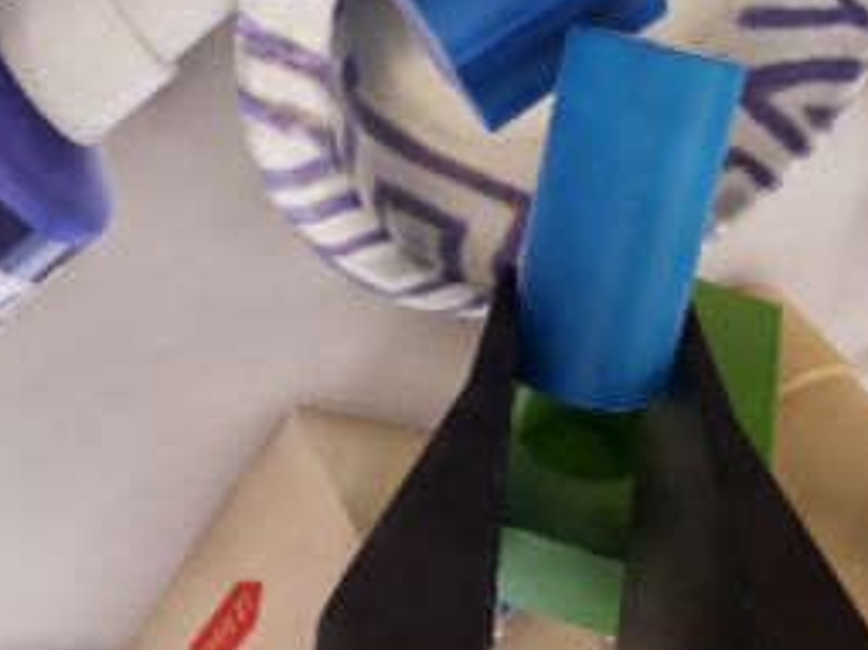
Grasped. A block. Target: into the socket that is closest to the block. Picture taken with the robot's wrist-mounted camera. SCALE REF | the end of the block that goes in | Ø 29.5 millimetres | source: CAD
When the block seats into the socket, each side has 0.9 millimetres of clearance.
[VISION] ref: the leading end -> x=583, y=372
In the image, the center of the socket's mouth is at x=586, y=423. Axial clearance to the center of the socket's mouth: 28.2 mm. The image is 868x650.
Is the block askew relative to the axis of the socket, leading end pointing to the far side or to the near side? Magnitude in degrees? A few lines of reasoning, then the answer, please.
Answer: If it were straight, the block would be seen about 47° from end-on
It's seen about 67° from end-on
Its rear end leans 67 - 47 = 20° to the far side, so its leading end points to the near side
=> 20° to the near side
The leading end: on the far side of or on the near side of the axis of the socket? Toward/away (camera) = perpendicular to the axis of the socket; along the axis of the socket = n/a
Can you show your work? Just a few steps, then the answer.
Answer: Leading end at x=583, y=372, socket at x=586, y=423
Gap along the axis ≈ 28.2 mm
Pushed straight in, it lands at x=551, y=469
Its miss has a component of 55.0 px to the near side
Scale that way ≈ 3.61 px/mm
Offset = 55.0 / 3.61 = 15.2 mm
=> Near side
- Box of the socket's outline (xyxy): [512, 370, 657, 482]
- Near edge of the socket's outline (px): x=568, y=477
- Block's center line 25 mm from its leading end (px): x=613, y=239
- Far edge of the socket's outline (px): x=601, y=375
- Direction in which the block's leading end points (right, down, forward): [-0.22, 0.94, 0.26]
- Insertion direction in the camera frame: [-0.27, 0.77, 0.57]
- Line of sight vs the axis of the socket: 44°
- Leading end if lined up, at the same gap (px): x=620, y=326
